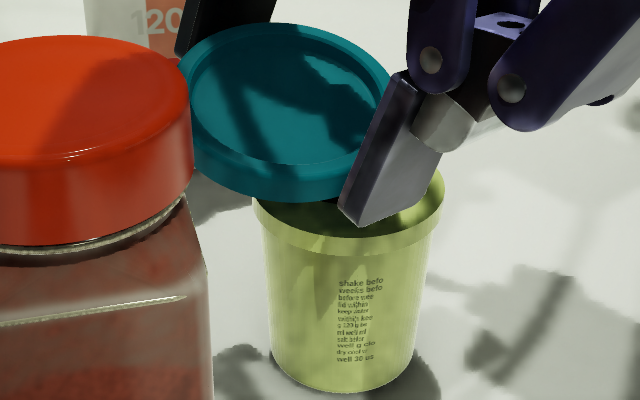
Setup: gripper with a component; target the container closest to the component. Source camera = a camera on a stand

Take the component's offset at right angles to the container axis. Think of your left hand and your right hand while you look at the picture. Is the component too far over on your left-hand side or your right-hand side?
It's too far over on the left-hand side.
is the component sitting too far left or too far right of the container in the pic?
too far left
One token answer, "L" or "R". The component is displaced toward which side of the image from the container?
L
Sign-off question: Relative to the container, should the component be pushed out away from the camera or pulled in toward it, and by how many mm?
Out away from the camera, 5.5 mm
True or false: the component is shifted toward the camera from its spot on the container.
True
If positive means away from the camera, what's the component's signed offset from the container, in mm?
-5.5 mm
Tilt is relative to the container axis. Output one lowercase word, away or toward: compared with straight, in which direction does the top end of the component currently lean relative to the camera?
toward
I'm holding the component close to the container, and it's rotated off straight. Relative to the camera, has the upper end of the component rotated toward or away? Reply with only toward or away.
toward
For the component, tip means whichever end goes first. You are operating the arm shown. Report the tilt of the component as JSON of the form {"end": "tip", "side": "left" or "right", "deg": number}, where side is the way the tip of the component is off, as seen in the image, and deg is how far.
{"end": "tip", "side": "left", "deg": 6}
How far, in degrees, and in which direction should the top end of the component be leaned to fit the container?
6° to the left
